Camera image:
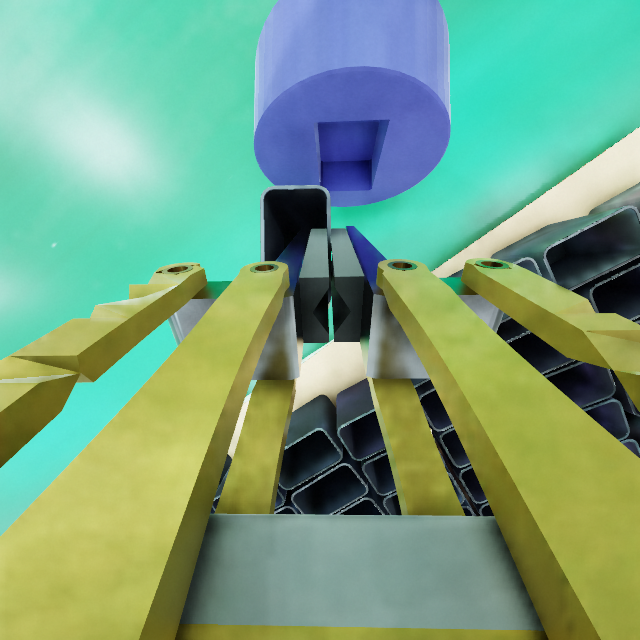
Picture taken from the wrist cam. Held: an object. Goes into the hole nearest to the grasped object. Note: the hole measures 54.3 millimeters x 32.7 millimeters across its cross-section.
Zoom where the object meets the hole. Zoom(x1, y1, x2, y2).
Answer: zoom(120, 0, 440, 320)
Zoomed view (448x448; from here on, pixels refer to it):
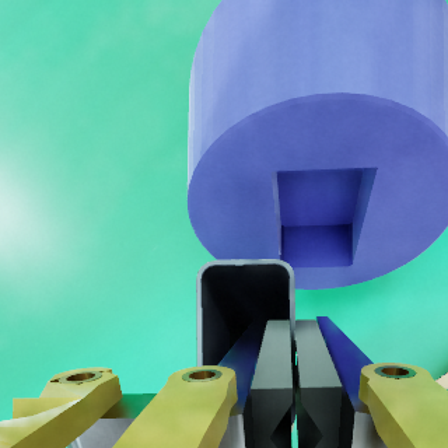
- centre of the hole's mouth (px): [319, 228]
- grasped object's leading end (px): [253, 296]
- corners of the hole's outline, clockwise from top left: [270, 171], [377, 167], [352, 266], [280, 268]
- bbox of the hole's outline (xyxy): [270, 167, 377, 268]
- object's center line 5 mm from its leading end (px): [253, 309]
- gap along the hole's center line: 27 mm
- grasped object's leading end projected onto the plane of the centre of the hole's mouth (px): [254, 227]
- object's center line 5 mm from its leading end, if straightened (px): [253, 309]
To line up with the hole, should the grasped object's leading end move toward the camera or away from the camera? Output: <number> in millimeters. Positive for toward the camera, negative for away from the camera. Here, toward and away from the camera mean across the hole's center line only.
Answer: -1
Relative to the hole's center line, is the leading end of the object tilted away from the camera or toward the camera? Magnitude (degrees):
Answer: 1.8 degrees toward
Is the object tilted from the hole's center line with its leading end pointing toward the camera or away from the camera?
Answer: toward
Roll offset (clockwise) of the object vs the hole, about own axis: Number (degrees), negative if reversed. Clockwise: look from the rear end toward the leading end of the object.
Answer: 2.0
